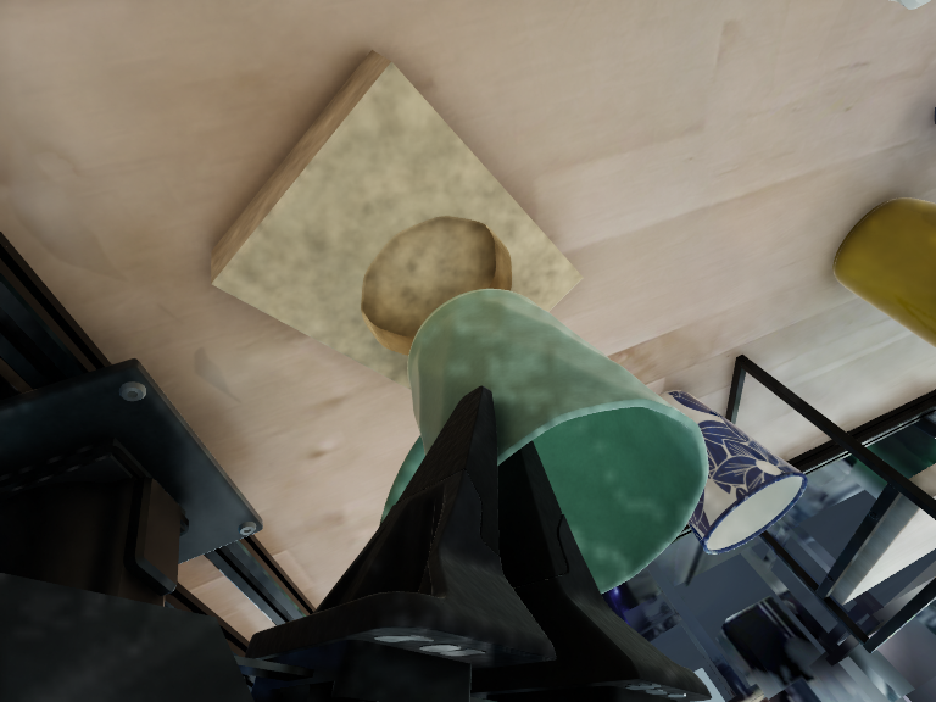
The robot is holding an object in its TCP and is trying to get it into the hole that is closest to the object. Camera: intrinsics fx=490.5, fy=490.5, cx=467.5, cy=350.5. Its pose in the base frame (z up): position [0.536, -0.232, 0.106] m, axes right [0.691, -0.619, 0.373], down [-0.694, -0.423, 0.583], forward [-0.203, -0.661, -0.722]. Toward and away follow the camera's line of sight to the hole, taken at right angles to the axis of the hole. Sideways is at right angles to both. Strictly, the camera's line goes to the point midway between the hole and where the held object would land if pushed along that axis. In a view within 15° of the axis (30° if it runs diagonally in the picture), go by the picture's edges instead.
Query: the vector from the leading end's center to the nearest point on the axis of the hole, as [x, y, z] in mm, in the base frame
[8.5, 27.1, 0.0]
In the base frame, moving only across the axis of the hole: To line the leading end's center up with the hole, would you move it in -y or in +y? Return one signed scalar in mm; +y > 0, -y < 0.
27.1
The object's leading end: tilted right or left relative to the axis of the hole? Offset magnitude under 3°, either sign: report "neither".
neither
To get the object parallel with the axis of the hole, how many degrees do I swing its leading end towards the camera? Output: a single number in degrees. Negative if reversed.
10
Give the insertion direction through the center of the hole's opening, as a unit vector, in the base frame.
[0.00, 0.00, -1.00]
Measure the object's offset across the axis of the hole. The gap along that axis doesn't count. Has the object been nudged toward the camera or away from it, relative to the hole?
Away from it
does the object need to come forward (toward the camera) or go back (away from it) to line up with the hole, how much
forward, 28.4 mm
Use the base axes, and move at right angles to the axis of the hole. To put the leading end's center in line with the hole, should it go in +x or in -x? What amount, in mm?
+x, 8.5 mm
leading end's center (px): (480, 356)
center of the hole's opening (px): (440, 293)
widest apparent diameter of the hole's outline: 160 px
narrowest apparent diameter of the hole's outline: 131 px
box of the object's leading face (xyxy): [408, 288, 547, 416]
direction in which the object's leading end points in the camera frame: [-0.29, -0.48, 0.83]
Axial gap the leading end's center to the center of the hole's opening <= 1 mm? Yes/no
no
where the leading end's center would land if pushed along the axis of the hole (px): (464, 332)
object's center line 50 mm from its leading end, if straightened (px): (530, 431)
